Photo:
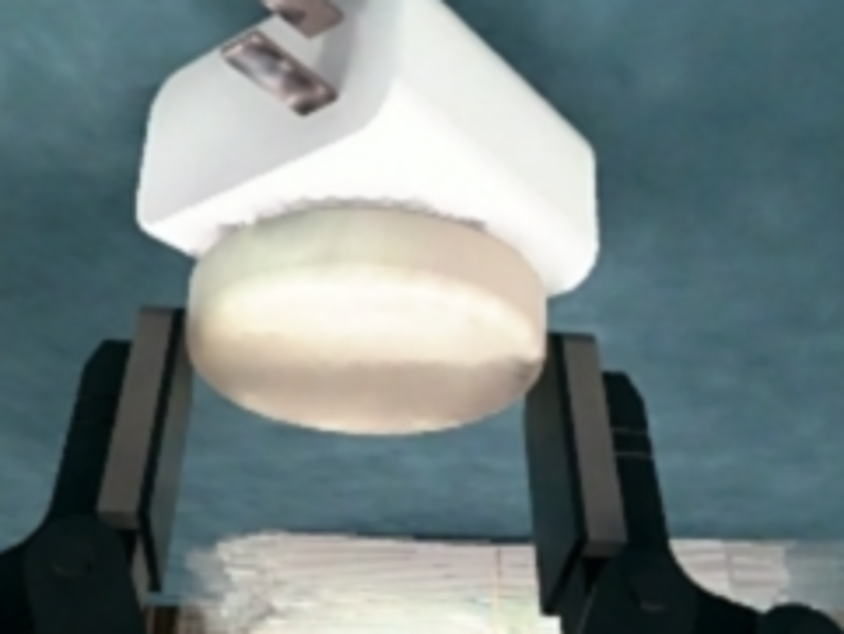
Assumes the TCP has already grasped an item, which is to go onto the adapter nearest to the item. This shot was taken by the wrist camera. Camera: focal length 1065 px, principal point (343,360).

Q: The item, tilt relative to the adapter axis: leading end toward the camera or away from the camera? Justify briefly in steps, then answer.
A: If it were straight, the item would be seen about 64° from end-on
It's seen about 62° from end-on
Its tail end leans 64 - 62 = 2° toward the camera, so its leading end points away from the camera
Answer: away
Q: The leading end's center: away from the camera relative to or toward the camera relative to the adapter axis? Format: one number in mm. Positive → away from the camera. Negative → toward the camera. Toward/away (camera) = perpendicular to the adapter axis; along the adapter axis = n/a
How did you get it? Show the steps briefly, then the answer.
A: Leading end at (367,302), adapter at (367,263)
Gap along the axis ≈ 2.1 mm
Pushed straight on, it lands at (367,290)
Its miss has a component of 26.9 px away from the camera
Scale that way ≈ 2.99 px/mm
Offset = 26.9 / 2.99 = 9.0 mm
Answer: 9.0
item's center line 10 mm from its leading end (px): (364,360)
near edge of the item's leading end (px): (372,204)
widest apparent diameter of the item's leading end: 356 px
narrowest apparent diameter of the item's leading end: 170 px
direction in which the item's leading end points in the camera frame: [0.05, -0.90, 0.42]
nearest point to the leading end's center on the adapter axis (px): (367,276)
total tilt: 2 degrees
